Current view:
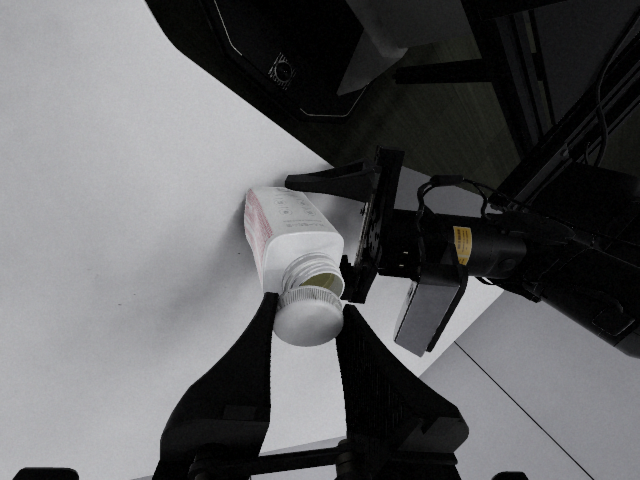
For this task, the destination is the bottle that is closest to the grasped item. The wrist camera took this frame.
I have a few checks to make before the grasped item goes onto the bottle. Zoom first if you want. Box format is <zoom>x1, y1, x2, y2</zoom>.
<zoom>250, 240, 390, 380</zoom>
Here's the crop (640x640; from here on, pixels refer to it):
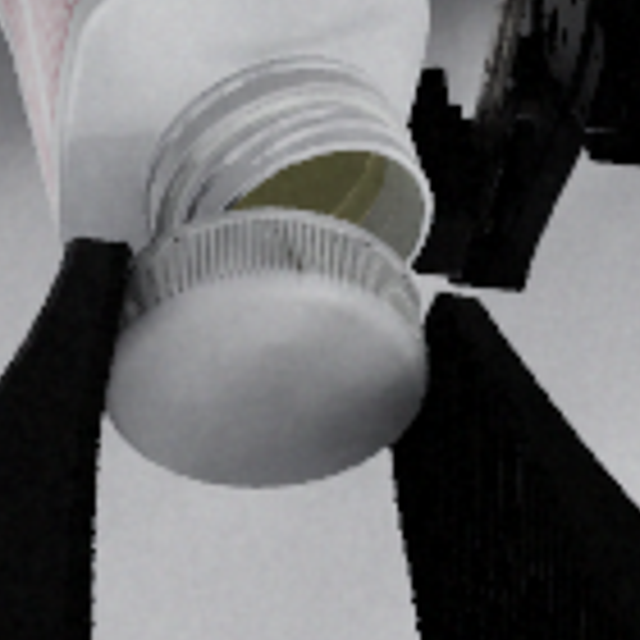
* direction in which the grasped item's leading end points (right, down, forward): [-0.06, -0.55, 0.83]
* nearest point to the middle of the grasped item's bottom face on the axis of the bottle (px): (343, 292)
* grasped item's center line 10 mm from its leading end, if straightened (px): (292, 381)
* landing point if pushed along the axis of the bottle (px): (241, 273)
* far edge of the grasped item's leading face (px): (310, 411)
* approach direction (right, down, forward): [-0.38, -0.50, 0.78]
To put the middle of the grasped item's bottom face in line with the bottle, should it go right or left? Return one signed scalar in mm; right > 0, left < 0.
10.5
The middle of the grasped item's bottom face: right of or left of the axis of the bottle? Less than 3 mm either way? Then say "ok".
left
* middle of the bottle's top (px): (317, 247)
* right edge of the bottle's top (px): (430, 184)
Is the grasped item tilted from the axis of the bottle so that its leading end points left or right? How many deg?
right, 19°
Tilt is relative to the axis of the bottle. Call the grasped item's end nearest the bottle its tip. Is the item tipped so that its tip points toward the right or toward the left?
Its tip points toward the right.
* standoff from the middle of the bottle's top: 8.6 mm
